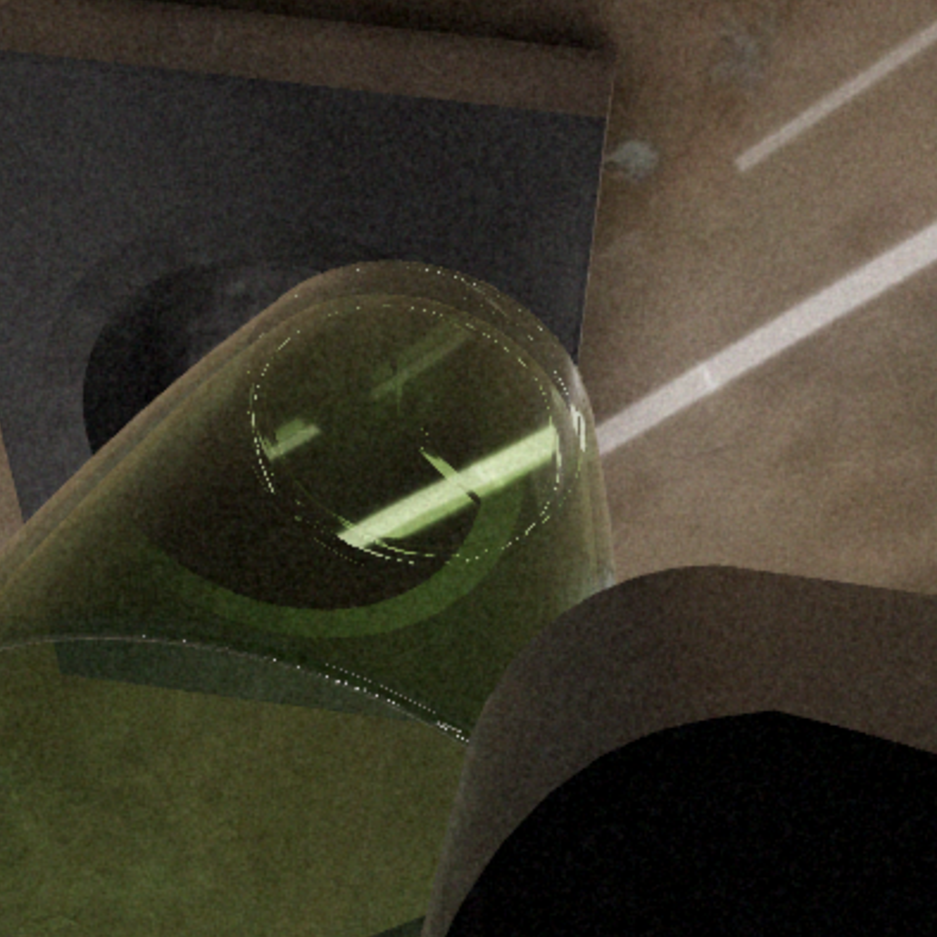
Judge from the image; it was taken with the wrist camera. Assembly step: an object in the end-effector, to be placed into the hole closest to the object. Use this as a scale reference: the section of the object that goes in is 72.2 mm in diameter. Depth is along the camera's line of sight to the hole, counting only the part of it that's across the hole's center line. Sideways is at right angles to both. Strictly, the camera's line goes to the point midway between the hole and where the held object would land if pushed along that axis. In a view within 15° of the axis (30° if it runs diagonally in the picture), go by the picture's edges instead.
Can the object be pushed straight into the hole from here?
No. Tilt the object's back end 3° toward the viewer, pivoting on its leading end. Move the object 19.2 mm to the left and 26.1 mm away from the viewer. Then slide it straight in.
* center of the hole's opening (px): (283, 454)
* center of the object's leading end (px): (416, 425)
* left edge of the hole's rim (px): (87, 363)
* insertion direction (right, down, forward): [0.10, -0.58, 0.81]
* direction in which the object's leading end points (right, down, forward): [0.13, -0.62, 0.77]
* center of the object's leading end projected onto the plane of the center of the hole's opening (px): (428, 393)
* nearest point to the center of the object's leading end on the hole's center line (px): (264, 487)
